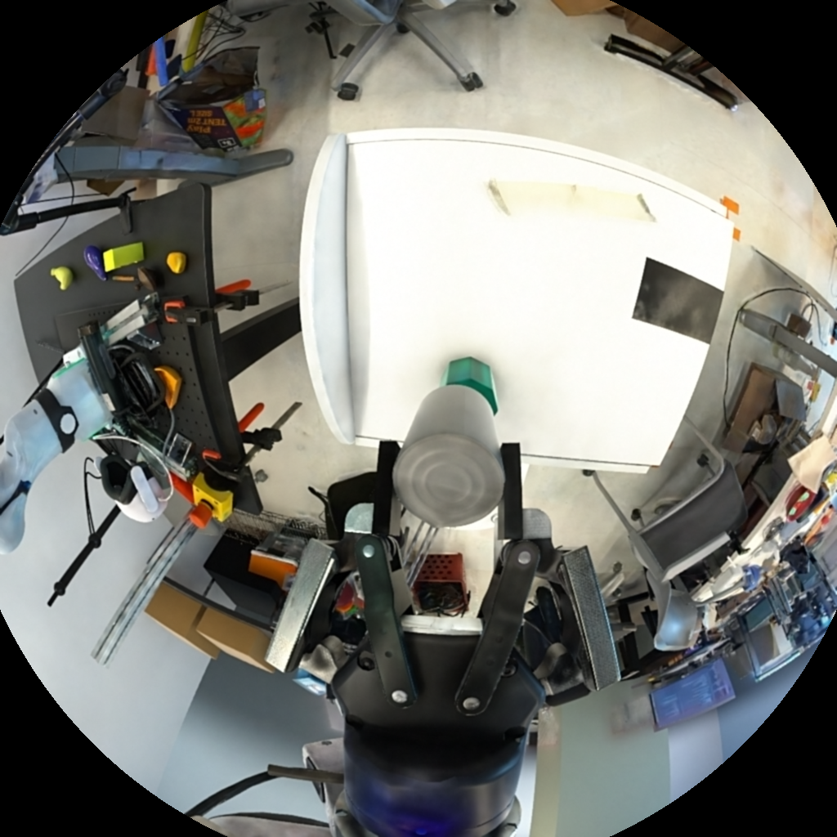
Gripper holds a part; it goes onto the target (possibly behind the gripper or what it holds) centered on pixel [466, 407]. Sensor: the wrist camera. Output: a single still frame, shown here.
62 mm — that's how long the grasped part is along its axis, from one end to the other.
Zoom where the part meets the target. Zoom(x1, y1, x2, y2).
zoom(360, 330, 620, 590)
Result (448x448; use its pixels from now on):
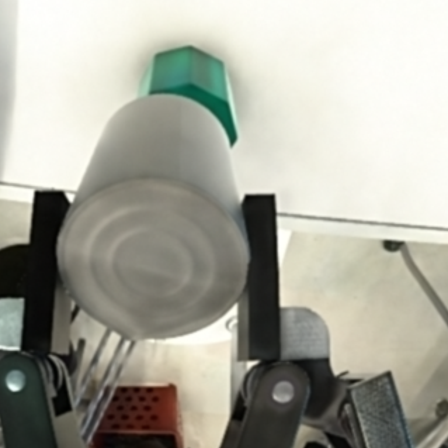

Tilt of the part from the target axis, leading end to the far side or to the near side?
far side

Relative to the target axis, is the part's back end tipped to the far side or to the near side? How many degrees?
9° to the near side

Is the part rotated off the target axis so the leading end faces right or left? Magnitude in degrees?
0°

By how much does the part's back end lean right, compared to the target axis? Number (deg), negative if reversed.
0

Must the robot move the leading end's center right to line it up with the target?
yes

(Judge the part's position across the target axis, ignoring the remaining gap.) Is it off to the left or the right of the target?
left

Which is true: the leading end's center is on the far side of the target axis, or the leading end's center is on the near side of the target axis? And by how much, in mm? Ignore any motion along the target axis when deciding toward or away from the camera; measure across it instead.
8 mm to the near side

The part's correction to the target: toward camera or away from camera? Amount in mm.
Away from camera, 8 mm.

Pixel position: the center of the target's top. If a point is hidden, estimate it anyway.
[184, 133]

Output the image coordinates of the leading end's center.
[163, 157]

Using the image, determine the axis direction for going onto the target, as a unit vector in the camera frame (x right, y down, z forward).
[0.15, -0.52, 0.84]

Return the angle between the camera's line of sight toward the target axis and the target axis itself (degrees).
30

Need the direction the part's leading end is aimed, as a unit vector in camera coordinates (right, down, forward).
[0.14, -0.38, 0.91]

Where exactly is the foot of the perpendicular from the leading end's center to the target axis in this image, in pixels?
[182, 180]

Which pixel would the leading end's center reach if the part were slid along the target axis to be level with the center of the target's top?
[167, 113]

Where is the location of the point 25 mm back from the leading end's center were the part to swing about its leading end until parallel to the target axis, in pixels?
[159, 205]
